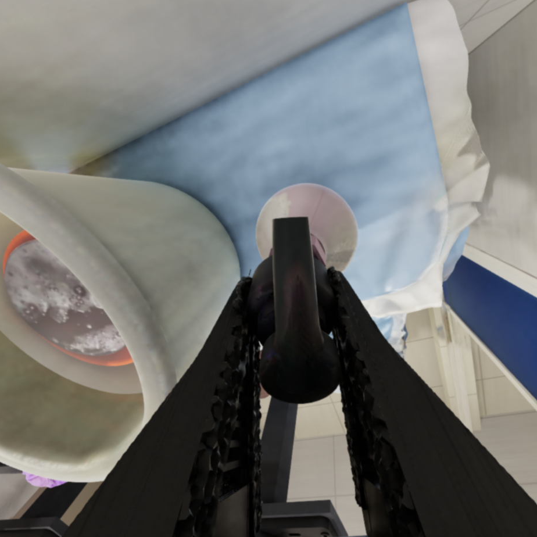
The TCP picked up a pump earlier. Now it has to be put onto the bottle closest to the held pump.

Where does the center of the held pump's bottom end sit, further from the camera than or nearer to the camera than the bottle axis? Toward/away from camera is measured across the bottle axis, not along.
further
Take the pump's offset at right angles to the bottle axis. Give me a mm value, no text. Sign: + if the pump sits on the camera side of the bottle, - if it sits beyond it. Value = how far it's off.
-3.6
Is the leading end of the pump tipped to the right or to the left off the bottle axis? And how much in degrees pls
left, 9 deg
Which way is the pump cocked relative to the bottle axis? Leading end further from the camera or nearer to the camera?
nearer
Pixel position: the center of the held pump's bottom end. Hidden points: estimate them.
(291, 287)
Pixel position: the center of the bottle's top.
(295, 267)
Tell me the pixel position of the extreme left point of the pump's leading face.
(251, 279)
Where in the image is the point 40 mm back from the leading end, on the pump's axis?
(293, 379)
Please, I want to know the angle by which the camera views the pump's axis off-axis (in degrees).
33 deg
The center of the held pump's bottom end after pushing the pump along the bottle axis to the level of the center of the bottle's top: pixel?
(294, 276)
